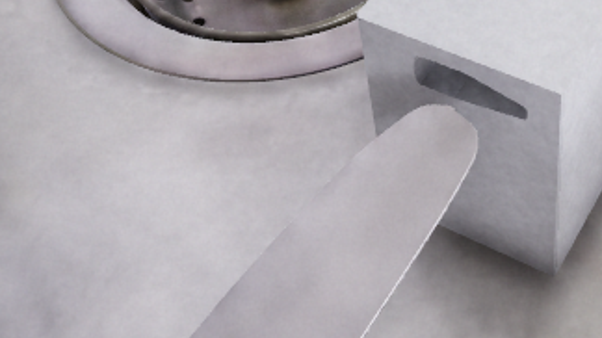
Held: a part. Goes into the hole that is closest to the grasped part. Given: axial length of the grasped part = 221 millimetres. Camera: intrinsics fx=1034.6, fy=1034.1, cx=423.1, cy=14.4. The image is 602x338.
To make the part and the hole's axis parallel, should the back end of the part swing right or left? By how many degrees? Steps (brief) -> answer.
Leading end at [454, 109]
30 mm back along its center line: [339, 269]
If it were straight, that would be at [341, 270]
The difference has a component of 2.3 px left
At about 7.8 px/mm, that's 2.3 / 7.8 = 0.3 mm
Its back end leans asin(0.3 / 30) = 1° that way, so its leading end points right
So: right, 1°
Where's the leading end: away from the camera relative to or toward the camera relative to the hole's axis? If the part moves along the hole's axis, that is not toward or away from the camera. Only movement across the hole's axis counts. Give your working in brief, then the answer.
Leading end at [454, 109], hole at [469, 89]
Gap along the axis ≈ 7.5 mm
Pushed straight in, it lands at [478, 74]
Its miss has a component of 18.0 px toward the camera
Scale that way ≈ 3.74 px/mm
Offset = 18.0 / 3.74 = 4.8 mm
So: toward
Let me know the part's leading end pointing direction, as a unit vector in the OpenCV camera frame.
[0.51, -0.64, 0.58]
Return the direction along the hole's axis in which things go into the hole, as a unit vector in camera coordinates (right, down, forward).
[0.50, -0.64, 0.59]
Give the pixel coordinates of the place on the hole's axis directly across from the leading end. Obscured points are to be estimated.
[445, 124]
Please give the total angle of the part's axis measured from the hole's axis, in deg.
1°
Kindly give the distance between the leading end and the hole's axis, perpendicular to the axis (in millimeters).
4.8 mm
